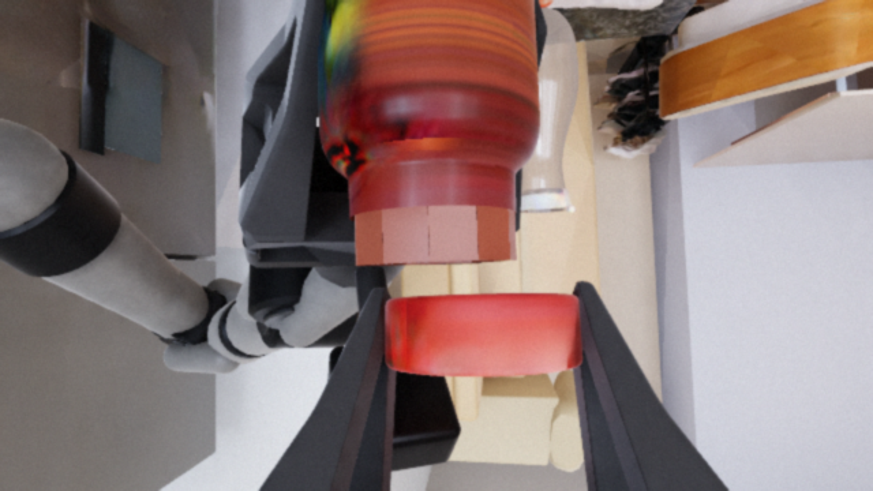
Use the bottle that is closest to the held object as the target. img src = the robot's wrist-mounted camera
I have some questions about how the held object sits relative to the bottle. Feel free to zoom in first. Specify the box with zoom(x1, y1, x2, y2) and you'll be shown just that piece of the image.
zoom(310, 21, 780, 491)
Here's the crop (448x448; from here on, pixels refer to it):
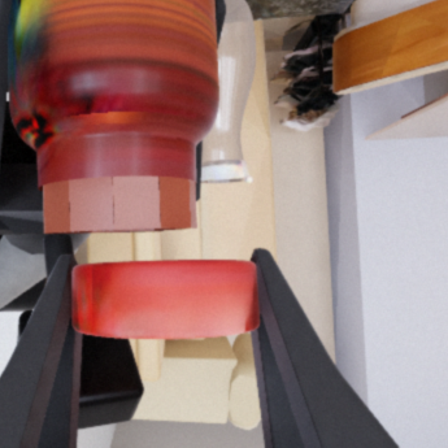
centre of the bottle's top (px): x=119, y=231
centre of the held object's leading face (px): x=162, y=263
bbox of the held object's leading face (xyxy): [72, 259, 255, 266]
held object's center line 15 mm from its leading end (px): x=164, y=322
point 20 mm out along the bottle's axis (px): x=121, y=306
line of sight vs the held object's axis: 88 deg
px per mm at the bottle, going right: 3.7
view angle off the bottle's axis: 89 deg
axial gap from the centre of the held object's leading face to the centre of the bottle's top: 8.6 mm
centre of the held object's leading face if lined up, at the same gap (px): x=120, y=263
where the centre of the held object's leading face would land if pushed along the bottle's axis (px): x=161, y=230

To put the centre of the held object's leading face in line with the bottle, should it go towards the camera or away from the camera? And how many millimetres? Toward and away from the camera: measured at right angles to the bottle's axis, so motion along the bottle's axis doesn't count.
Can't tell exactly from this view: somewhere between 17.0 mm towards and 12.0 mm away. A closer look or another angle would help.

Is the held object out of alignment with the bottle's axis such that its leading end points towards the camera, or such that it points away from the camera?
away

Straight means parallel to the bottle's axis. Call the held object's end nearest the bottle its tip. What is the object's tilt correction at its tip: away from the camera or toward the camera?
The tip needs 6° toward the camera.
